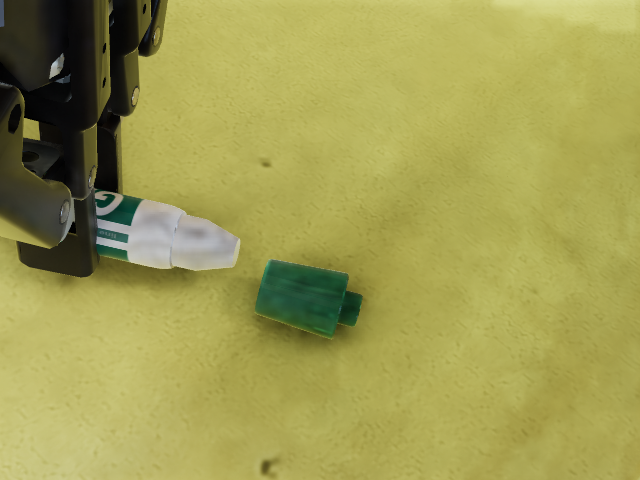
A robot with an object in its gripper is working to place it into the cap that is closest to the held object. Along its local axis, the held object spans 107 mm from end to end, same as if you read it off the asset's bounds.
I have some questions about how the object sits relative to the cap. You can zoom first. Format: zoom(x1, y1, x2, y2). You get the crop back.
zoom(100, 130, 350, 380)
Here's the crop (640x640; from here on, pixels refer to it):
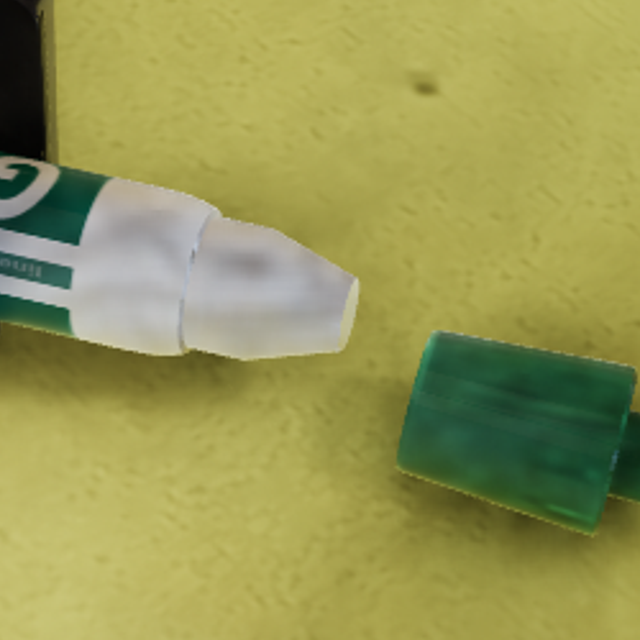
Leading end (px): [349, 314]
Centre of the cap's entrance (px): [415, 399]
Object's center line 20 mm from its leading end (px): [168, 274]
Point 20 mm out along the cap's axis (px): [238, 353]
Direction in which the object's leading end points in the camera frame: [0.97, 0.22, -0.08]
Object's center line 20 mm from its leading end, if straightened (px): [168, 267]
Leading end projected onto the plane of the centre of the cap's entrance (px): [426, 334]

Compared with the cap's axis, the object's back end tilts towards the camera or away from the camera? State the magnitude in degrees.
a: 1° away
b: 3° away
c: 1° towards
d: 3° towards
b

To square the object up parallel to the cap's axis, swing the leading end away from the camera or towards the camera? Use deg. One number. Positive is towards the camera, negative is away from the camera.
-3

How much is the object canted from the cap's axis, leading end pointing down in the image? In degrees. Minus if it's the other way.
-2

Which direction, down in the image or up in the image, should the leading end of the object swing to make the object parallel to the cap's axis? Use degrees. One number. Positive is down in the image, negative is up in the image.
2

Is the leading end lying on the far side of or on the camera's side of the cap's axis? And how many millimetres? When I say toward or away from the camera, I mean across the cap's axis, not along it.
Can't tell exactly from this view: somewhere between 20.0 mm to the camera's side and 4.0 mm to the camera's side. A closer look or another angle would help.
